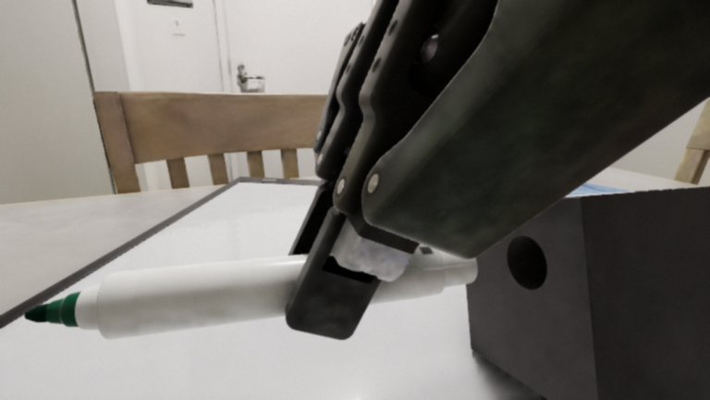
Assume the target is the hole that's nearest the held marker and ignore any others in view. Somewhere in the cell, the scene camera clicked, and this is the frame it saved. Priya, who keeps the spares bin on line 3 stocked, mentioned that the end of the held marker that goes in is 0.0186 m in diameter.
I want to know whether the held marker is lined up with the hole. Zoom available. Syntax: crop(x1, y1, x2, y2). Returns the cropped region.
crop(360, 130, 600, 370)
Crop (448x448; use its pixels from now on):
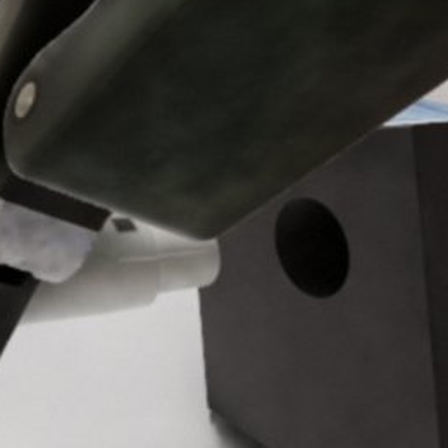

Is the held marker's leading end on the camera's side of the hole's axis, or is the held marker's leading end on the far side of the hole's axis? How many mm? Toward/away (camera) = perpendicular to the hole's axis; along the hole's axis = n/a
Camera's side, 0.7 mm

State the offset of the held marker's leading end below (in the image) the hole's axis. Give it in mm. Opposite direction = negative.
-1.8

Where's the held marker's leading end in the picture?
(202, 251)

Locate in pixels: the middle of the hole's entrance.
(309, 246)

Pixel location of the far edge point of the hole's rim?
(276, 250)

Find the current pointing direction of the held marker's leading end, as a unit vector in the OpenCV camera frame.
[0.97, -0.05, 0.24]

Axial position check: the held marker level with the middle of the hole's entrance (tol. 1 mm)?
No

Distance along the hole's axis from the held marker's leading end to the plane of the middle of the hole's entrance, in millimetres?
25.1 mm

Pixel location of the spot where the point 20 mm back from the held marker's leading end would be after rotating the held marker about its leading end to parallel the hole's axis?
(109, 263)

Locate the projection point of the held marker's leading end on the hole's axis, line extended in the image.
(202, 261)

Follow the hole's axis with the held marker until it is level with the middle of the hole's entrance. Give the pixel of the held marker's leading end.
(309, 237)
